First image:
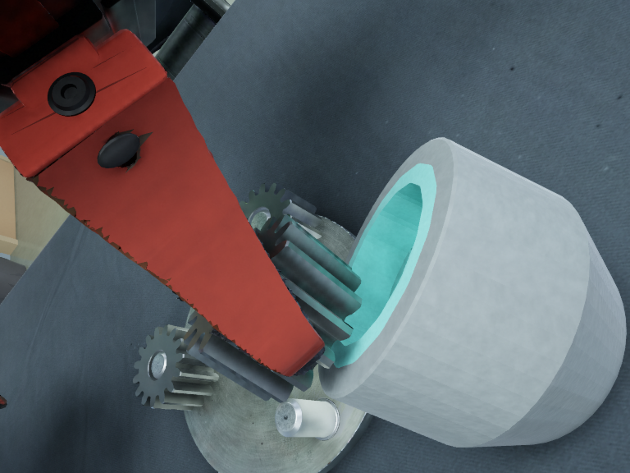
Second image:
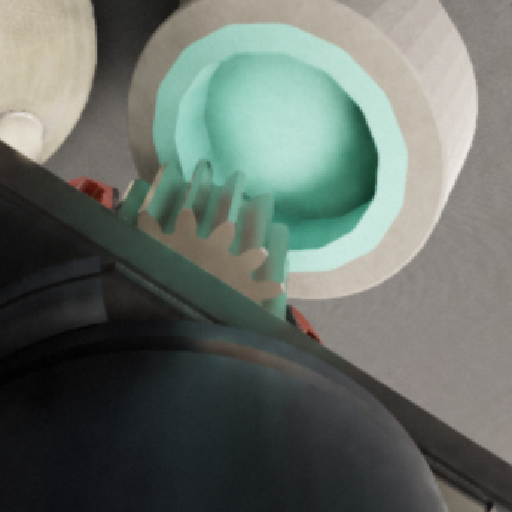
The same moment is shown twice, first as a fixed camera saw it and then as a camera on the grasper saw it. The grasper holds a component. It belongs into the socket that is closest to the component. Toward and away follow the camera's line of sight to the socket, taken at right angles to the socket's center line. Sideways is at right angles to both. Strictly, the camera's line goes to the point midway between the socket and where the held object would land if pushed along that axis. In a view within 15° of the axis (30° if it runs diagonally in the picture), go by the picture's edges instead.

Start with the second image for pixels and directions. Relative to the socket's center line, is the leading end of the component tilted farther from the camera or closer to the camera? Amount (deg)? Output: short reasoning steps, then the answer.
Leading end at [198, 243]
10 mm back along its center line: [192, 264]
If it were straight, that would be at [177, 265]
The difference has a component of 8.5 px closer to the camera
At about 3.24 px/mm, that's 8.5 / 3.24 = 2.6 mm
Its back end leans asin(2.6 / 10) = 15° that way, so its leading end points farther from the camera
Final answer: 15 degrees farther

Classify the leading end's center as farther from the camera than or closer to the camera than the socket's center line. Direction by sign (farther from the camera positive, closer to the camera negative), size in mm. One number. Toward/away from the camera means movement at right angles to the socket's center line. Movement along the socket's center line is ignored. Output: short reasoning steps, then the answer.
The second image: leading end at [198, 243], socket at [270, 156]
The first image: leading end at [306, 330], socket at [375, 262]
Let g be the gap along the axis, d the offset away from the second image's camera, and s the offset to the right in the second image
s ≈ 1.4 mm
In the second image it looks 26.0 mm out along the axis: 0.56 g + 0.83 d - 0.01 s = 26.0
In the first image it looks 9.4 mm out along the axis: 0.96 g + 0.02 d - 0.27 s = 9.4
Solving: g = 9.7 mm, d = 24.8 mm
Final answer: 24.8

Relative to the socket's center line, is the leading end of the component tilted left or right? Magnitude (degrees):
13 degrees left

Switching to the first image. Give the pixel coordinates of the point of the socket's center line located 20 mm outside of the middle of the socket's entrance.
[310, 232]

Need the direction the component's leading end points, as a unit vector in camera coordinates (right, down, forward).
[0.72, 0.59, 0.36]

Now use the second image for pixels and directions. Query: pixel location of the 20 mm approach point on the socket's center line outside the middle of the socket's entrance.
[232, 197]

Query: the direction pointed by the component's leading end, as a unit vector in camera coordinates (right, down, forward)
[0.14, -0.42, 0.90]

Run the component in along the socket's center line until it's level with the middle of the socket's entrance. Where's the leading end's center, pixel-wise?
[216, 223]

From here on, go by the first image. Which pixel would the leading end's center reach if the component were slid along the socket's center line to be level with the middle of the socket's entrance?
[338, 343]
